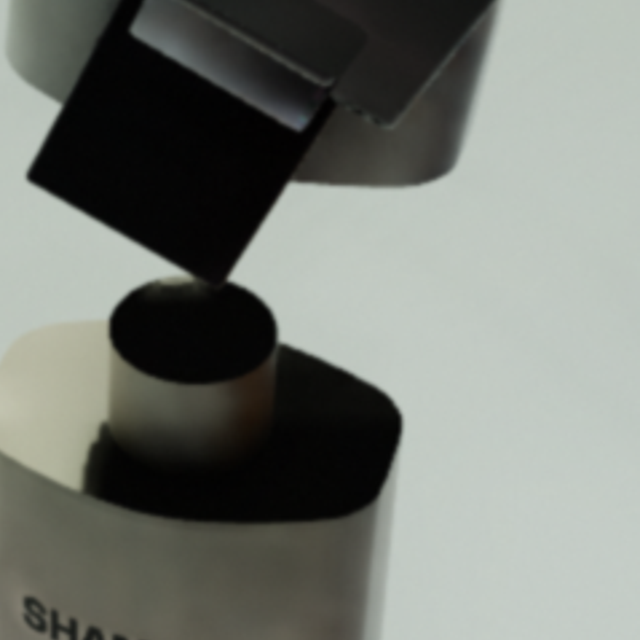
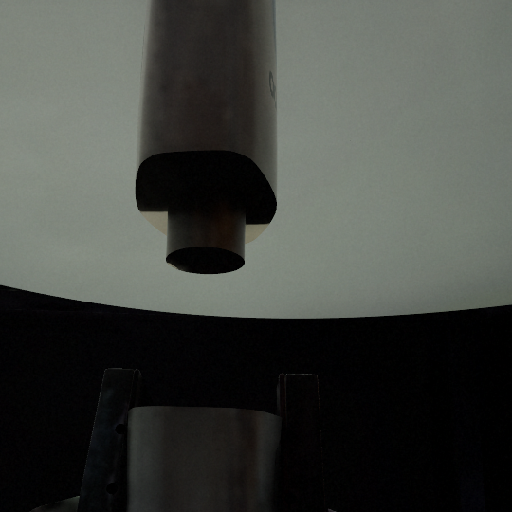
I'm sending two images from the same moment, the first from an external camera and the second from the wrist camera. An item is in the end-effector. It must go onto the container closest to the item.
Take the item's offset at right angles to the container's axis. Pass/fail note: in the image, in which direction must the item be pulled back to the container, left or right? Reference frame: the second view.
Left
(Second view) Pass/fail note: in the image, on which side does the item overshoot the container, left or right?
Right
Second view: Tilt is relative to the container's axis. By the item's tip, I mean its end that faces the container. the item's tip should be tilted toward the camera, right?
yes
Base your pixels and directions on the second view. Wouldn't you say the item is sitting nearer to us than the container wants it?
Yes
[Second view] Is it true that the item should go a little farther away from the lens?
Yes
